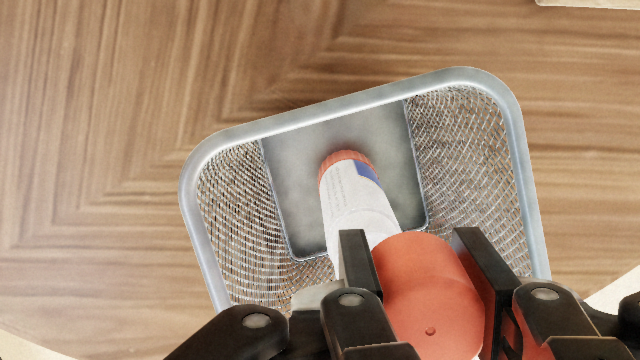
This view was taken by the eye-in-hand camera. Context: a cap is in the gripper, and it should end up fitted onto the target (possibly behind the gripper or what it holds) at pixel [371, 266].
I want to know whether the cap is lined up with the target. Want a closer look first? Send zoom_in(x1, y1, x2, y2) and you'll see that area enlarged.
zoom_in(280, 130, 510, 360)
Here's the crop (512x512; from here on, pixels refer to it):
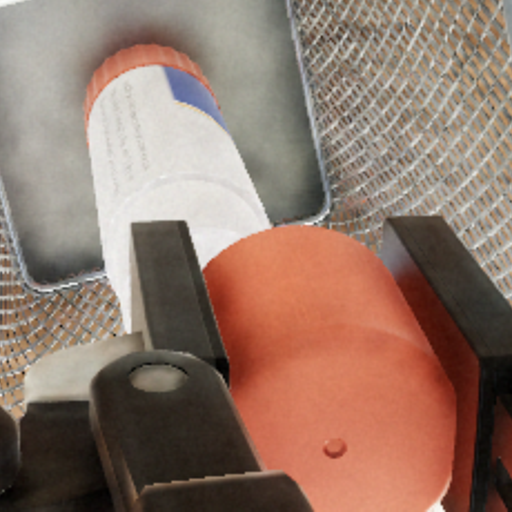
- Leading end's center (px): (290, 329)
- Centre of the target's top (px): (203, 304)
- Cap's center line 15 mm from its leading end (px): (314, 394)
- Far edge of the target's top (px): (228, 375)
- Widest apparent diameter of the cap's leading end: 229 px
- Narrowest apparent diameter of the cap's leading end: 203 px
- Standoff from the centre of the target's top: 30.3 mm
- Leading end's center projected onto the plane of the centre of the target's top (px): (251, 234)
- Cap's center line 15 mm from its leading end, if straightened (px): (315, 390)

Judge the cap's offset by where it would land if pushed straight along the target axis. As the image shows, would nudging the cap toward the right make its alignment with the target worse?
Yes

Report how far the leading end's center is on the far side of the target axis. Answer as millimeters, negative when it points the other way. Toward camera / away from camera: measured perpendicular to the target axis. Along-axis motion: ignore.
-7.7

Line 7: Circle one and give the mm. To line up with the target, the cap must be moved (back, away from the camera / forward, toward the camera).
Back, away from the camera, 7.7 mm
